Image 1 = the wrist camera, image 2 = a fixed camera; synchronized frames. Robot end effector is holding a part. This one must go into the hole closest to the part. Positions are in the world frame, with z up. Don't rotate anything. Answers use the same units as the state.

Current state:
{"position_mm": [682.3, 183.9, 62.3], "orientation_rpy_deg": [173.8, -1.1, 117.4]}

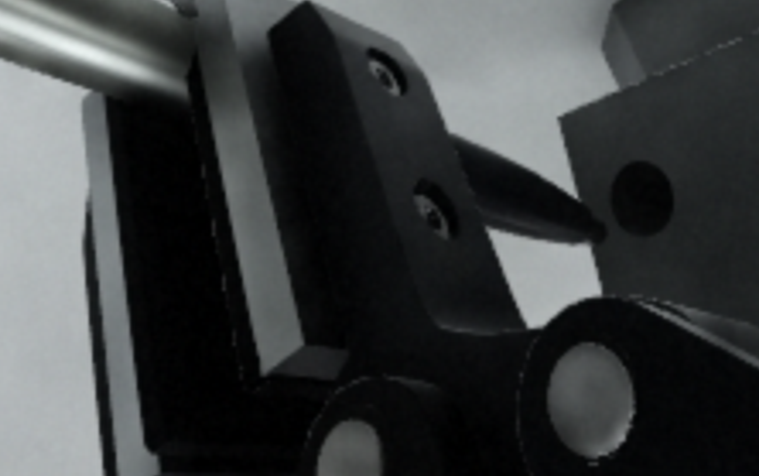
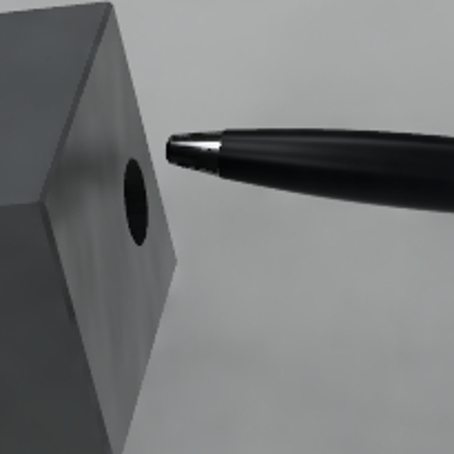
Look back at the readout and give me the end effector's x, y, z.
[682.3, 183.9, 62.3]

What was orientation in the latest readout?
[173.8, -1.1, 117.4]

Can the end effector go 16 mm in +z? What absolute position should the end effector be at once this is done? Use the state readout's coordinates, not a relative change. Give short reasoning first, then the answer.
Now at [682.3, 183.9, 62.3]
Move by [0.0, 0.0, 16.0]
x: 682.3 + 0.0 = 682.3
y: 183.9 + 0.0 = 183.9
z: 62.3 + 16.0 = 78.3
So: [682.3, 183.9, 78.3]
